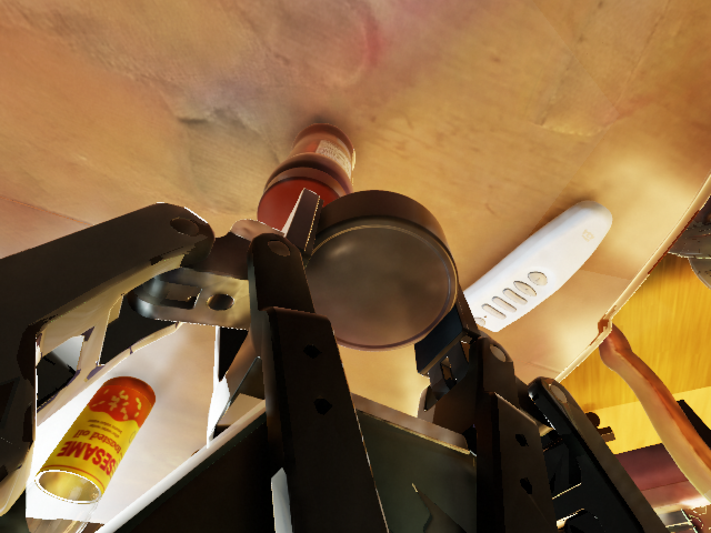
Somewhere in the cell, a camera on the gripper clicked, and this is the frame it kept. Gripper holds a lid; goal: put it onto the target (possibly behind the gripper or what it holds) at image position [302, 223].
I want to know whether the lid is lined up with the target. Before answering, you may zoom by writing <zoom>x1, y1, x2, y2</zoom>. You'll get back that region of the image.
<zoom>270, 60, 650, 440</zoom>
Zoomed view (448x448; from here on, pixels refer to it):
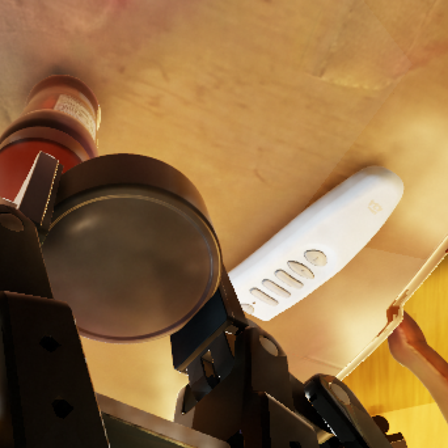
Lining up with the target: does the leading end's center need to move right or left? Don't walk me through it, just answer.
Left
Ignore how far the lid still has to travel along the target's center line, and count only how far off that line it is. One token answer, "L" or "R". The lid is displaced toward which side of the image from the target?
R
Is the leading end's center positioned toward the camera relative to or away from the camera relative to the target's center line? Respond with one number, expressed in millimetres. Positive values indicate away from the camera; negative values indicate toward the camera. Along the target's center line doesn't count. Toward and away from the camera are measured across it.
-9.5
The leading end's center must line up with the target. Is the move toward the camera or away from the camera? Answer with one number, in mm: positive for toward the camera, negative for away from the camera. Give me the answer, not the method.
-9.5
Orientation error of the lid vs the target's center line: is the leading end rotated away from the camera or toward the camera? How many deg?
Toward, 1 degree
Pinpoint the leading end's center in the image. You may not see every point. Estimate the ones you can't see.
[121, 235]
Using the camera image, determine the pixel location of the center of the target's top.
[38, 193]
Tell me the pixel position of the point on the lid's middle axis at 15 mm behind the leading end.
[122, 266]
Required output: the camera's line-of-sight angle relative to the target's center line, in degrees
27 degrees
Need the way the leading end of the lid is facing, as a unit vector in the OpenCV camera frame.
[0.03, -0.55, 0.83]
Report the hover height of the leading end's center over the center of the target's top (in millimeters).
38.3 mm
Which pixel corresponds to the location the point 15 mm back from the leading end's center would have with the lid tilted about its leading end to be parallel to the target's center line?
[123, 265]
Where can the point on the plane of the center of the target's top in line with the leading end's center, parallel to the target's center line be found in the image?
[117, 180]
